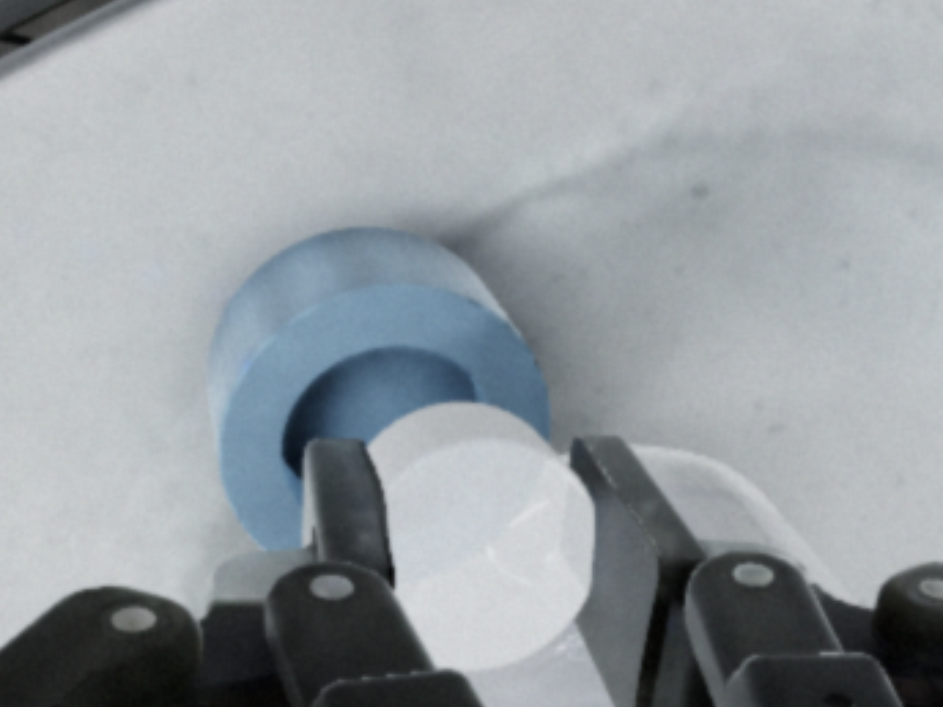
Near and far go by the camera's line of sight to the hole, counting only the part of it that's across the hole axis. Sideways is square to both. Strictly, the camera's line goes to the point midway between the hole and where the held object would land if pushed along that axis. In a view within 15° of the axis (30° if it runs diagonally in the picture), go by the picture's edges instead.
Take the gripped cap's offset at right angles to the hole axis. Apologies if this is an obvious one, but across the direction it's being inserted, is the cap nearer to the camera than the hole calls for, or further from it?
further

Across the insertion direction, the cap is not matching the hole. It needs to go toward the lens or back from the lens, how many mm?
Toward the lens, 3 mm.

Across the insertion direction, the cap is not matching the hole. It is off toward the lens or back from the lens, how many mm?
Back from the lens, 3 mm.

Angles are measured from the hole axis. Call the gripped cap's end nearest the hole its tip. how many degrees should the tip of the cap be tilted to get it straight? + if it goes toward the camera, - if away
+12°

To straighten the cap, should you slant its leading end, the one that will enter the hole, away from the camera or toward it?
toward

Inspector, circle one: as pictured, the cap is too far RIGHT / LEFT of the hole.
Right

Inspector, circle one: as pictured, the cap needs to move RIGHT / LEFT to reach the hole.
Left

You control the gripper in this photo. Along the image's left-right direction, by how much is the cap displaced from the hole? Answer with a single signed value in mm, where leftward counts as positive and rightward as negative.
-5 mm
